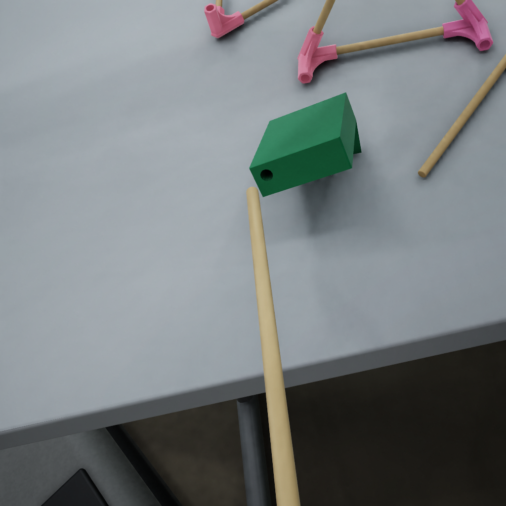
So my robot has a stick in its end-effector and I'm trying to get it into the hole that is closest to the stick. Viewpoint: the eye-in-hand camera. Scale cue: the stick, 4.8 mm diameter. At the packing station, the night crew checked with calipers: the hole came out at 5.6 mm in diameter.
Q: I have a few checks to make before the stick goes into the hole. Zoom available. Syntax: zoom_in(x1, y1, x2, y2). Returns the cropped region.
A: zoom_in(180, 110, 340, 270)
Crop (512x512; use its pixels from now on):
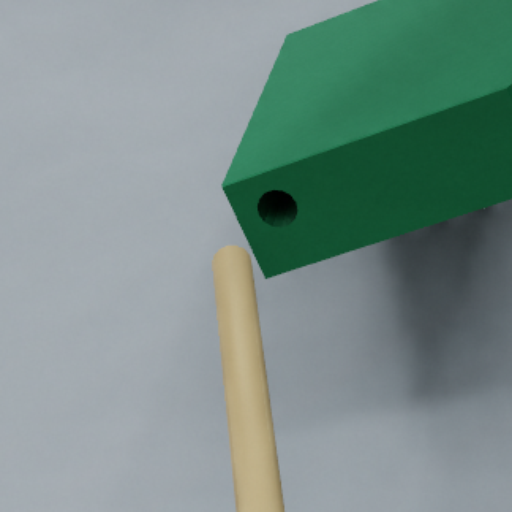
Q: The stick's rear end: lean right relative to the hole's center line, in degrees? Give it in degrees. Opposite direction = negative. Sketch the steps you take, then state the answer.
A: Leading end at (231, 261)
30 mm back along its center line: (247, 401)
If it were straight, that would be at (181, 389)
The difference has a component of 66.5 px right
At about 9.39 px/mm, that's 66.5 / 9.39 = 7.1 mm
Its rear end leans asin(7.1 / 30) = 14° that way, so its leading end points left
Answer: +14
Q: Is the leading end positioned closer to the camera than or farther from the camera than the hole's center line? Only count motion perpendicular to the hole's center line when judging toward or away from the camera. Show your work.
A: Leading end at (231, 261), hole at (277, 208)
Gap along the axis ≈ 32.3 mm
Pushed straight in, it lands at (274, 151)
Its miss has a component of 52.5 px closer to the camera
Scale that way ≈ 6.7 px/mm
Offset = 52.5 / 6.7 = 7.8 mm
Answer: closer
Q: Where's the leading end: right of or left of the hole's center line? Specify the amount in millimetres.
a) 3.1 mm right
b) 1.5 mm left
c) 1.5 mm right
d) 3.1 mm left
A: d
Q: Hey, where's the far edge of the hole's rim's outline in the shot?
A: (270, 225)
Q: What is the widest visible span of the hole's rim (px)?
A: 40 px
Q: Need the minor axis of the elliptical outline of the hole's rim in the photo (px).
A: 36 px
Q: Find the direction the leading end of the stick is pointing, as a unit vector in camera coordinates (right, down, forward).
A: [-0.06, -0.59, 0.81]
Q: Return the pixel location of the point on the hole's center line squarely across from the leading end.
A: (235, 323)
